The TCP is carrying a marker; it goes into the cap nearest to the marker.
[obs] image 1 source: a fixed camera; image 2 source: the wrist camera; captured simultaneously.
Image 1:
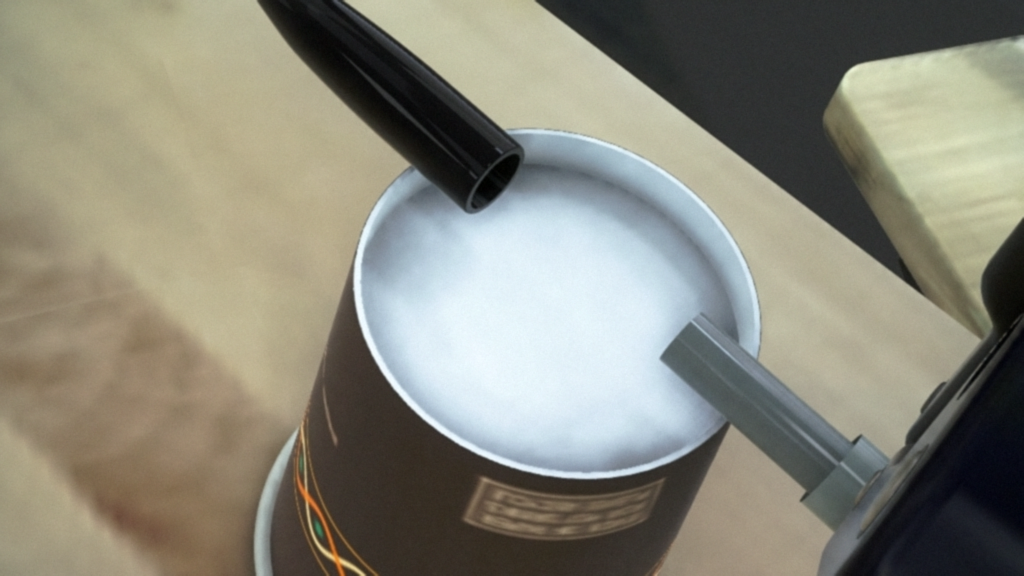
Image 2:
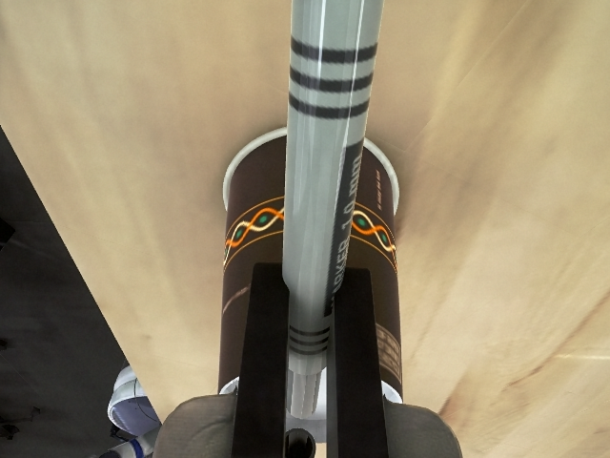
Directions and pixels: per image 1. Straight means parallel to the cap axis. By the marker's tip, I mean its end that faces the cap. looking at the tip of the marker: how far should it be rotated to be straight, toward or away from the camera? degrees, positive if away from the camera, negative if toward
+2°
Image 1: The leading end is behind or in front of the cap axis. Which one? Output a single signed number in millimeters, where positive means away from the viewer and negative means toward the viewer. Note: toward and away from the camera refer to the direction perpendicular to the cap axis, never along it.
0.2
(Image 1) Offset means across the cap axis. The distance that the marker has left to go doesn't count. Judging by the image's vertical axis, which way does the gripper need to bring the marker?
Down
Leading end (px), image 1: (680, 336)
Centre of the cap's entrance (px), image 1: (495, 181)
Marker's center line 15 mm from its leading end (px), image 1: (763, 408)
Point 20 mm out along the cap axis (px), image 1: (595, 268)
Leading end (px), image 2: (301, 402)
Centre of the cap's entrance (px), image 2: (297, 446)
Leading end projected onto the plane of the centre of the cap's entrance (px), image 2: (295, 447)
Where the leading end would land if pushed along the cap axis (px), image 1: (499, 178)
